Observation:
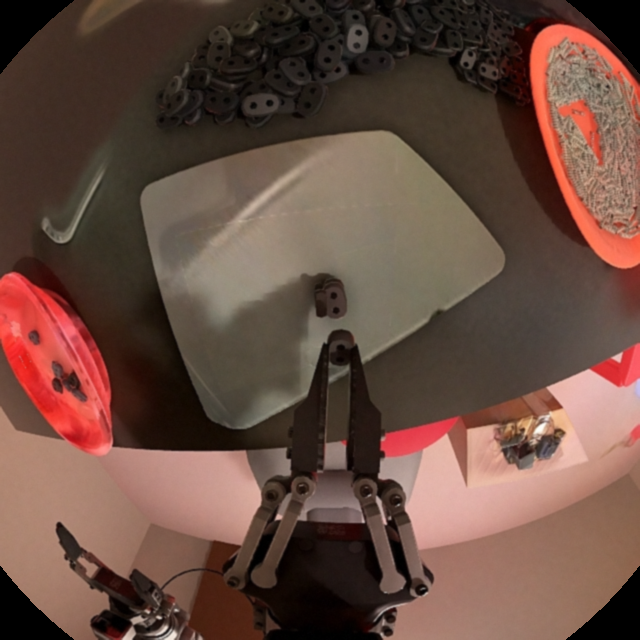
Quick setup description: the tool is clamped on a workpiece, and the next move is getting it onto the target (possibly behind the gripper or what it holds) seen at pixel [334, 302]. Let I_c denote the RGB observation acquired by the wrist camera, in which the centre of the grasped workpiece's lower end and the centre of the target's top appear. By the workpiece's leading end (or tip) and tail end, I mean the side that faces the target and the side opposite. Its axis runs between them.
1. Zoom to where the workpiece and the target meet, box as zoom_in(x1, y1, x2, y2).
zoom_in(270, 270, 400, 400)
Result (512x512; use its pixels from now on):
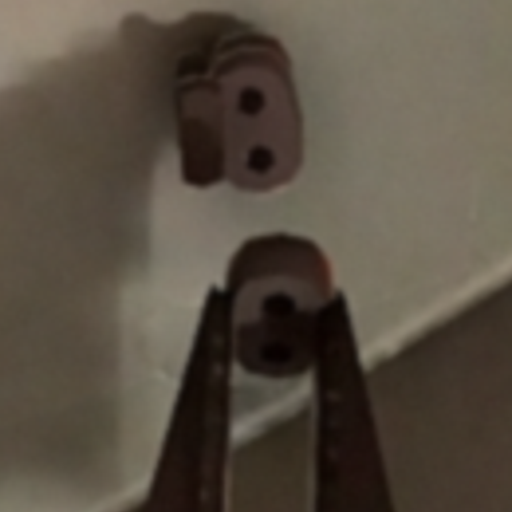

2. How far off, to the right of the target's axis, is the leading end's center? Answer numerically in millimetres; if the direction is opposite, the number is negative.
3.3

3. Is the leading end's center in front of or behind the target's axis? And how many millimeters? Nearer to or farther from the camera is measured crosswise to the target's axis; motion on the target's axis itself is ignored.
12.1 mm behind

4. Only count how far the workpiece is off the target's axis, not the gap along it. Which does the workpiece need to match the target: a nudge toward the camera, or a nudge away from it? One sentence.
It needs a nudge toward the camera.

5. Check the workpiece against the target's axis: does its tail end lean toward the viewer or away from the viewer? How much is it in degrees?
19 degrees away

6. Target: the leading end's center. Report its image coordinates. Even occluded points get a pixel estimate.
(278, 287)

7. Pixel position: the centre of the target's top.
(255, 129)

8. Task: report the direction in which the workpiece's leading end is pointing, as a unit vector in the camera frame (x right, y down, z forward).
[0.07, -0.67, 0.74]
